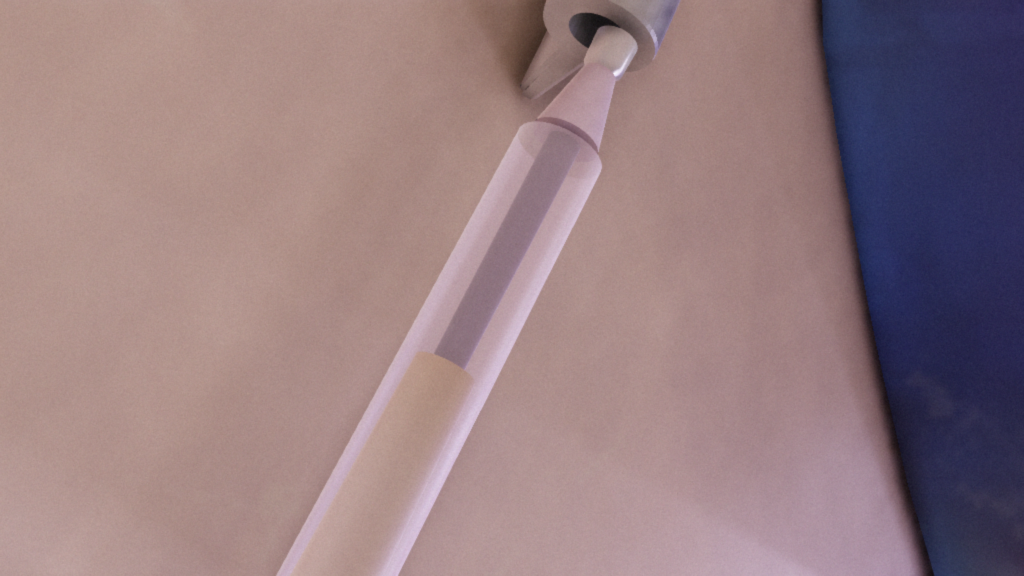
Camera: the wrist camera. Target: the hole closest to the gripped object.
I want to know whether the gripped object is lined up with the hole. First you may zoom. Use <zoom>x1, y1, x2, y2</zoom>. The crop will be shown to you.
<zoom>440, 0, 790, 350</zoom>
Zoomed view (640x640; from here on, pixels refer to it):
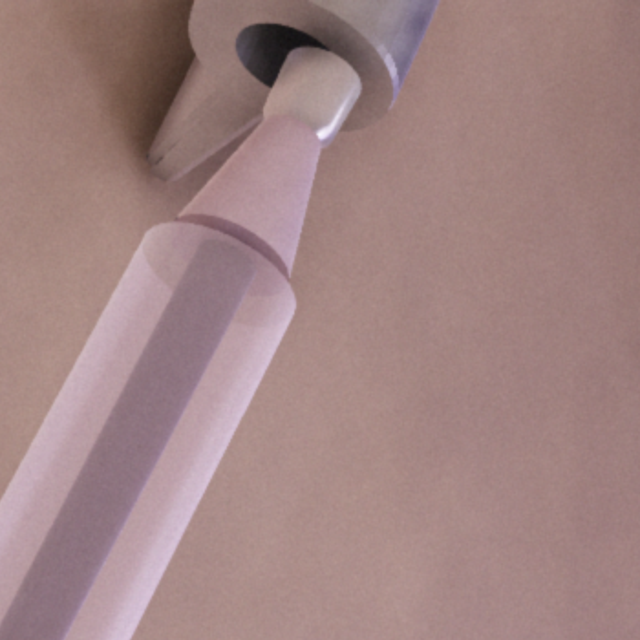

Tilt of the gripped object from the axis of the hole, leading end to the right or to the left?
right

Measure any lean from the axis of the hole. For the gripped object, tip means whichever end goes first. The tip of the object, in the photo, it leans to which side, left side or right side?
right

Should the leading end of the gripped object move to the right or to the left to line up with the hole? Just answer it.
left

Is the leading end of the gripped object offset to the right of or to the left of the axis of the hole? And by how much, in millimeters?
2.3 mm right

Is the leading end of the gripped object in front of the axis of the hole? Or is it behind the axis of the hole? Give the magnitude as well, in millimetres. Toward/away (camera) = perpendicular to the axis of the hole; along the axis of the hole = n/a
2.0 mm in front

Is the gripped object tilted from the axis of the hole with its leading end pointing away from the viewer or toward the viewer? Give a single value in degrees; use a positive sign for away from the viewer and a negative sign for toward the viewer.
+1

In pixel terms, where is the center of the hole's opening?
(289, 62)

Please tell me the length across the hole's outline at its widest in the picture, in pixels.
117

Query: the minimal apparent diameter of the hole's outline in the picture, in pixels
64

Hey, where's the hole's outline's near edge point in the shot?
(303, 32)

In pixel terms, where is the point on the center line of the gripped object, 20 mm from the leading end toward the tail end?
(191, 328)

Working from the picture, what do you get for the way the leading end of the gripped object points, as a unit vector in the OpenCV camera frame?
[0.43, -0.83, 0.35]

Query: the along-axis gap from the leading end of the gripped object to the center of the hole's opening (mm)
1.1

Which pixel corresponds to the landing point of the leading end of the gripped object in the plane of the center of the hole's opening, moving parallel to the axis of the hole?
(329, 61)

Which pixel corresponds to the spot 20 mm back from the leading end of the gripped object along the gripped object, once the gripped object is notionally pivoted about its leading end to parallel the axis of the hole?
(202, 337)
